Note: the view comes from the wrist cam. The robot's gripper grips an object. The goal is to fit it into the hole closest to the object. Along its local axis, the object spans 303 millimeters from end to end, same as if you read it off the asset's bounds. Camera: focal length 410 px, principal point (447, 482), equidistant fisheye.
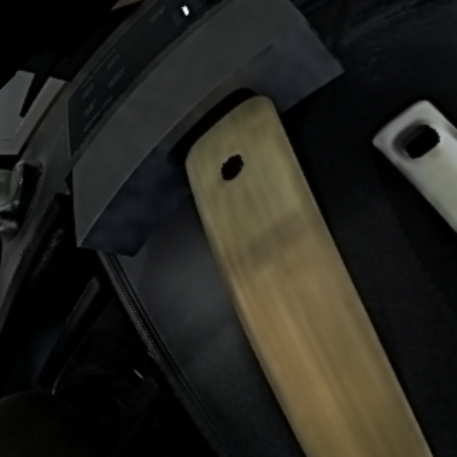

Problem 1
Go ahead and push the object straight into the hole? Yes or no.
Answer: No. Swing the object's tail end 5 deg toward the camera, pivoting on its leading end. Shift the object 3.6 mm left. Then guide it straight in.
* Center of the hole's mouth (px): (207, 127)
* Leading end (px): (223, 126)
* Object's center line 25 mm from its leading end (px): (249, 192)
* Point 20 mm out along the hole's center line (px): (224, 173)
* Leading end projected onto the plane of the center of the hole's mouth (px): (221, 121)
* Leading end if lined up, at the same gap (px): (209, 132)
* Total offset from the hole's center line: 3.6 mm
